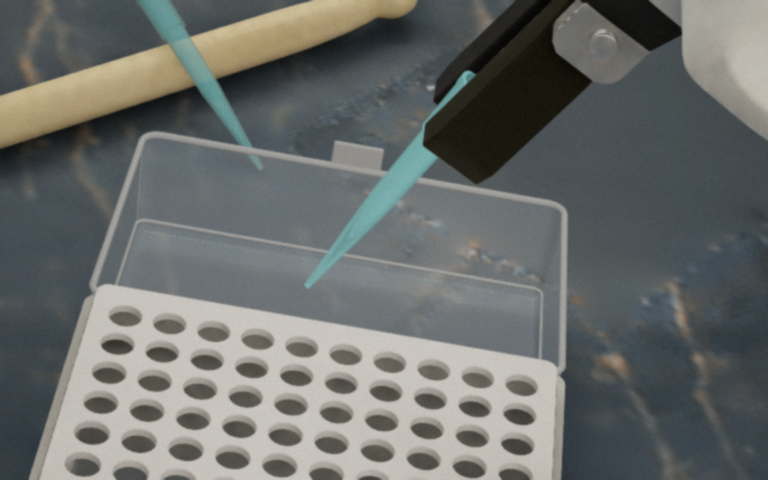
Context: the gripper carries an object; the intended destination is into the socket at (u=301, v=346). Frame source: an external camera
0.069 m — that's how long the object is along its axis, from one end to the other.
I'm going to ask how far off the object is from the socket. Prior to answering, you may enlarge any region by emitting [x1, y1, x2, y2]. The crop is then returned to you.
[210, 180, 420, 390]
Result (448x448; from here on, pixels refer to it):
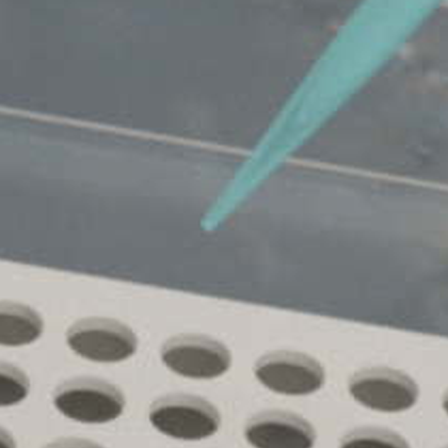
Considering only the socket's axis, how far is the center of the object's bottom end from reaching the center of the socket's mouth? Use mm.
13.4 mm
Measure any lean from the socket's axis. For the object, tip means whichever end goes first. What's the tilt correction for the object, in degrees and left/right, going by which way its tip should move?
26° right
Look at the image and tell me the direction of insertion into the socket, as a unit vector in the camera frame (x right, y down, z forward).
[-0.15, 0.79, 0.59]
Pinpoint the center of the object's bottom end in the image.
(207, 225)
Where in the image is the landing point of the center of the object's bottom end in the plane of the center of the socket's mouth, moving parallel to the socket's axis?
(191, 320)
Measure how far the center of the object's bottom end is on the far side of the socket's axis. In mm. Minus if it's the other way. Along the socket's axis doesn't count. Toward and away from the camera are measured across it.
+6.0
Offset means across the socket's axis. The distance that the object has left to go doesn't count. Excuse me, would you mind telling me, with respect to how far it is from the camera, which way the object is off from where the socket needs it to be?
Too far from the camera
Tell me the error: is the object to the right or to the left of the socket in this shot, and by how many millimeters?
To the left, 1.1 millimeters
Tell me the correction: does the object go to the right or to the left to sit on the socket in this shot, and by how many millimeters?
To the right, 1.1 millimeters
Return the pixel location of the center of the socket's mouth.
(196, 355)
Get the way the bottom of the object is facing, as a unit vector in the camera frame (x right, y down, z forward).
[-0.56, 0.64, 0.52]
